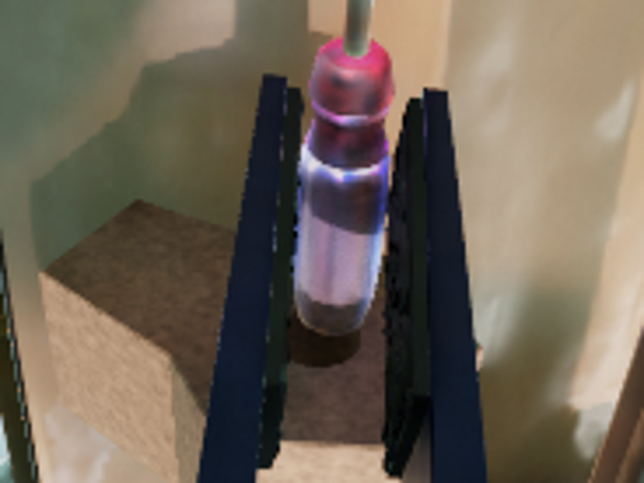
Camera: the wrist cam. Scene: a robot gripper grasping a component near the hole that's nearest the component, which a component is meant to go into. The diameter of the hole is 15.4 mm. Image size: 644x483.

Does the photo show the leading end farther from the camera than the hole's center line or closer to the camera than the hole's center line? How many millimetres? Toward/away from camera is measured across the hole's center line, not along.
farther, 5.6 mm

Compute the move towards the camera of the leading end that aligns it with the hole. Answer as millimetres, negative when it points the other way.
5.6

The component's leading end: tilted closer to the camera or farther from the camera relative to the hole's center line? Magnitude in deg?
farther, 7.2°
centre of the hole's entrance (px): [317, 337]
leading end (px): [331, 314]
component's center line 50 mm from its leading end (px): [351, 89]
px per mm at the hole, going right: 5.7
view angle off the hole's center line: 47.7°
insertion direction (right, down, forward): [-0.02, 0.78, 0.62]
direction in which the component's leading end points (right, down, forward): [-0.03, 0.70, 0.71]

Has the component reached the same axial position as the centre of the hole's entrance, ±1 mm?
yes
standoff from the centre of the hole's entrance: 0.7 mm
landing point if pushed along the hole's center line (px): [331, 317]
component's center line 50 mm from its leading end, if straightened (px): [345, 67]
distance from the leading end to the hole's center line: 6.0 mm
